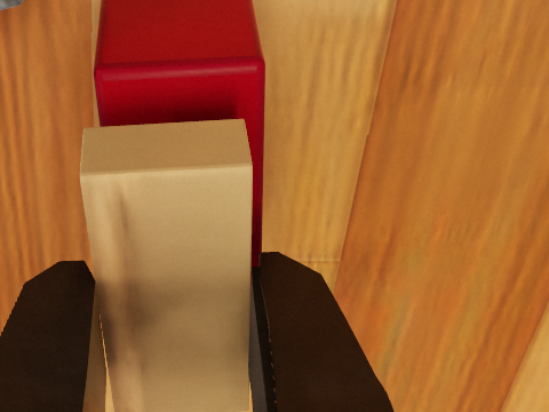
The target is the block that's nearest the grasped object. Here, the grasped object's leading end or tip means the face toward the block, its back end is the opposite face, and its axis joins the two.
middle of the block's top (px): [186, 206]
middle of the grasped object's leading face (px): [172, 258]
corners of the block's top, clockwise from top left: [90, 70], [267, 61], [262, 314], [122, 321]
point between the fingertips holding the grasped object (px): [175, 306]
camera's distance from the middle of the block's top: 16.0 cm
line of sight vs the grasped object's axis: 43.8°
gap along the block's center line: 1.06 cm
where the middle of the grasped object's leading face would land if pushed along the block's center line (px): [171, 219]

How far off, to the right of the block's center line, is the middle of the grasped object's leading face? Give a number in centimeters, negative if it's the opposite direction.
-0.29

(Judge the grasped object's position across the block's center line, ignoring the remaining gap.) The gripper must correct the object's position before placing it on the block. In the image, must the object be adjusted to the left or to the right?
To the right

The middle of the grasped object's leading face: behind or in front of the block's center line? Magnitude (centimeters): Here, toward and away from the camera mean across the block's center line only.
0.29 cm behind

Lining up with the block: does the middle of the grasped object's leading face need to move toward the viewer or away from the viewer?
toward
